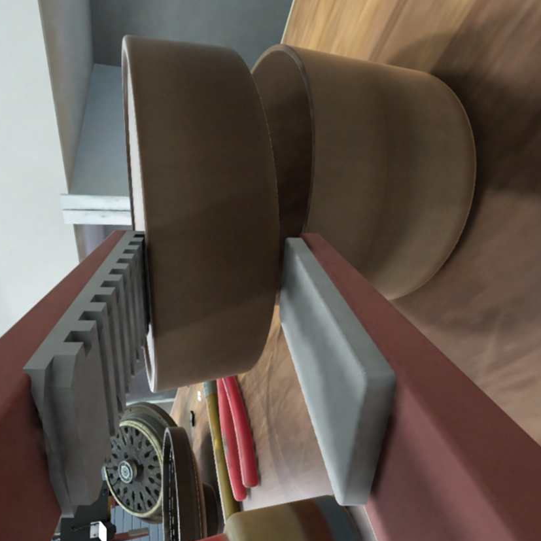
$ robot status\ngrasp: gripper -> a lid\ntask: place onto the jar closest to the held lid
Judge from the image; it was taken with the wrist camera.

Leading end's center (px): [215, 218]
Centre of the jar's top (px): [254, 183]
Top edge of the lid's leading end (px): [209, 57]
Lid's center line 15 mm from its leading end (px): [169, 220]
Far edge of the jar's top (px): [223, 185]
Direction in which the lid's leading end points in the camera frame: [0.96, -0.08, 0.26]
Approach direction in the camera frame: [0.97, 0.02, 0.25]
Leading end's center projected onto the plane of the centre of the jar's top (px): [273, 220]
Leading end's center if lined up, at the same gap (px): [203, 179]
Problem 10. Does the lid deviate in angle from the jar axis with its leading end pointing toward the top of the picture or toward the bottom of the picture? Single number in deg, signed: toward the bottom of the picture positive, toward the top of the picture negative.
-5
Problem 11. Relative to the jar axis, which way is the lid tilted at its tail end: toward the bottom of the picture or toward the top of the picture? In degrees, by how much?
5 degrees down
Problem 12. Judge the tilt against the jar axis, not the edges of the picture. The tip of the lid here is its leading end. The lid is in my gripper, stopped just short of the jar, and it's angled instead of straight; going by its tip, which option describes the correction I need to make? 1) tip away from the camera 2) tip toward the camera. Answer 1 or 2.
2
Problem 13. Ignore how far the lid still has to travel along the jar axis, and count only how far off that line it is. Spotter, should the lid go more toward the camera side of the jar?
No
